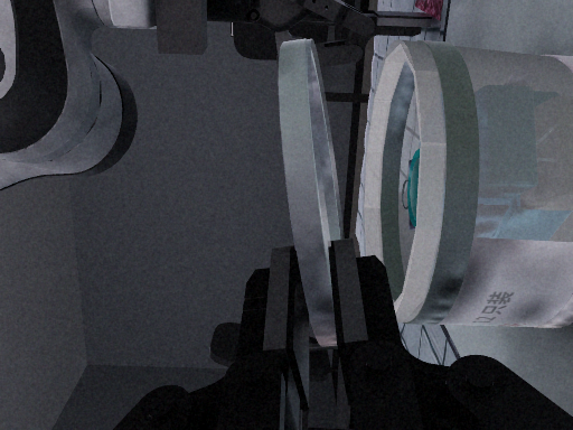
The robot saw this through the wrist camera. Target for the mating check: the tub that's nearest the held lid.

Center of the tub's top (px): (386,180)
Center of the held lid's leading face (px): (333,192)
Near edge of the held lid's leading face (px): (325,199)
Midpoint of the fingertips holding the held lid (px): (318,285)
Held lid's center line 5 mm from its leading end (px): (319,194)
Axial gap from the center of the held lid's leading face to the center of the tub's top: 0.020 m
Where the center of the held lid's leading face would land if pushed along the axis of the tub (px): (391,194)
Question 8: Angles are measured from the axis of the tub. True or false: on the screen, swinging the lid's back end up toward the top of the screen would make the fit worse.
False
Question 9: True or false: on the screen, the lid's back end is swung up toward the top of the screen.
False
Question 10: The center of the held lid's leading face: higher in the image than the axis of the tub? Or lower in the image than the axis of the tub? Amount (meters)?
Lower, 0.005 m
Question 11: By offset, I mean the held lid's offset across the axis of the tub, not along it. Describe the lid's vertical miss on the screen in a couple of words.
Too far down
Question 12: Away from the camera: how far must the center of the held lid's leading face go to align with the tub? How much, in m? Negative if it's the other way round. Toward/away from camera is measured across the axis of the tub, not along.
0.010
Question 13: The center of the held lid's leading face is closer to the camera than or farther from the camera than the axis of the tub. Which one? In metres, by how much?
Closer, 0.010 m
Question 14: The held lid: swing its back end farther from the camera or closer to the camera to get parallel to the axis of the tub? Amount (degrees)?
Closer, 9°
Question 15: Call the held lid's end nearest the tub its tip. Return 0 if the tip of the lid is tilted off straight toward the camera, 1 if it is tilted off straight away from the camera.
0
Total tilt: 13°
